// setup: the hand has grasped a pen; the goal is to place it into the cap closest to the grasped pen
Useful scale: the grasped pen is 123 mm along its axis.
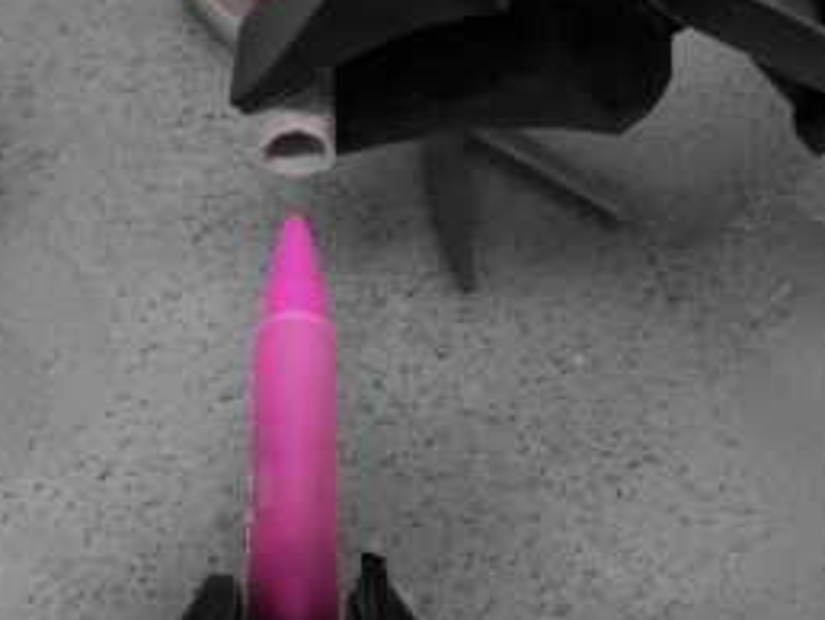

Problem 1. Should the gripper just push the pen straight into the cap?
Yes. It's lined up and straight, so push it straight in.
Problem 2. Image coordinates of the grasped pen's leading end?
[295, 215]
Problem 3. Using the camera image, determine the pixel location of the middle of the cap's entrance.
[296, 153]
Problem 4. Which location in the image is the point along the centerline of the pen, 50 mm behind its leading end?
[293, 460]
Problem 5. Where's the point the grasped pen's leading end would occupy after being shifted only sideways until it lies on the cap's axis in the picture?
[296, 216]
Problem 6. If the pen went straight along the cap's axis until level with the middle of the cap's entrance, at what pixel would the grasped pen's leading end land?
[295, 152]
